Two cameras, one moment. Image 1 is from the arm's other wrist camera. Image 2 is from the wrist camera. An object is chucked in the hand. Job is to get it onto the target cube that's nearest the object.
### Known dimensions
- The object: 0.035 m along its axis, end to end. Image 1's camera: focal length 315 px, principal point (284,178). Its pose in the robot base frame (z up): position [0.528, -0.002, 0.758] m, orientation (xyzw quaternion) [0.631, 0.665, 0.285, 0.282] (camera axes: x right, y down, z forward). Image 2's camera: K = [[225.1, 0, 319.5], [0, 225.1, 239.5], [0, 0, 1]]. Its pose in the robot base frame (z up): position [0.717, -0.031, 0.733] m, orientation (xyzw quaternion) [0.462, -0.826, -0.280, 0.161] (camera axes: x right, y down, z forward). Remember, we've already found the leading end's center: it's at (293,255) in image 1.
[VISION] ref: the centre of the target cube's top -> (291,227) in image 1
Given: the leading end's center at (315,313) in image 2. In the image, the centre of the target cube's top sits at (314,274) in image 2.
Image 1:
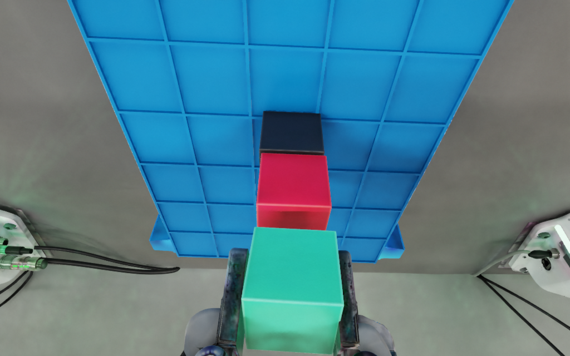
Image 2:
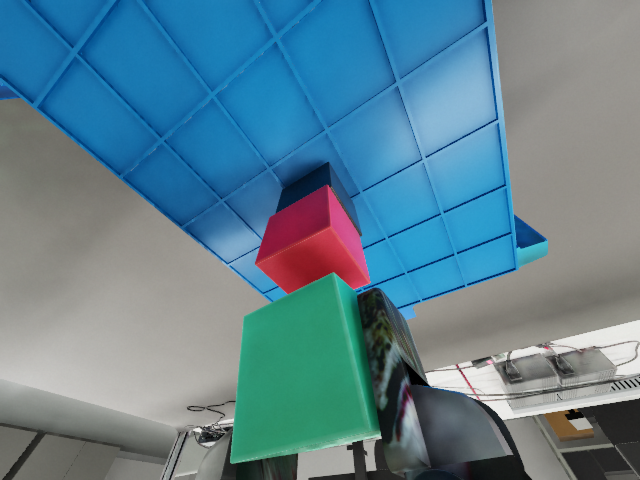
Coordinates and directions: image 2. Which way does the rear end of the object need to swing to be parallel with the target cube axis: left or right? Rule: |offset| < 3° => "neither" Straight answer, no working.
left

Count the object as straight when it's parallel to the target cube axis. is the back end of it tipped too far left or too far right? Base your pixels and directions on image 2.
right
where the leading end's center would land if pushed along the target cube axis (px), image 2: (316,277)
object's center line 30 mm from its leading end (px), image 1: (291,317)
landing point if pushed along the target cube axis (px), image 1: (293,224)

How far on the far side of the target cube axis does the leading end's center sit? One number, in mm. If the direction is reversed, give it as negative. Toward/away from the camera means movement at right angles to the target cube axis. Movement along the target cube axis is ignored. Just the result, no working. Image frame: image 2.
2.1

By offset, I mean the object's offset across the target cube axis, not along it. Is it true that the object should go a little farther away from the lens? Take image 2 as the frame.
No
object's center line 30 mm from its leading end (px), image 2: (330,419)
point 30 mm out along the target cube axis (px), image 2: (313,346)

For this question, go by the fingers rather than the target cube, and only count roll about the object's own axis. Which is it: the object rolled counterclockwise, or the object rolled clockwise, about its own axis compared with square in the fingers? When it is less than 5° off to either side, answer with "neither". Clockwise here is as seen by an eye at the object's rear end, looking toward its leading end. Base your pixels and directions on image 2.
neither

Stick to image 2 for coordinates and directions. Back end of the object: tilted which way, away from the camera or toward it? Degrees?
Away from the camera, 8.1°

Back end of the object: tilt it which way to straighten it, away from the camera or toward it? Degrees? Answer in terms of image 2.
Toward the camera, 8.1°
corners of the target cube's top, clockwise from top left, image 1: (255,203), (332,206), (322,246), (257,244)
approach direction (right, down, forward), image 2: [-0.01, -0.61, 0.79]
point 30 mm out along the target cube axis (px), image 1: (291,284)
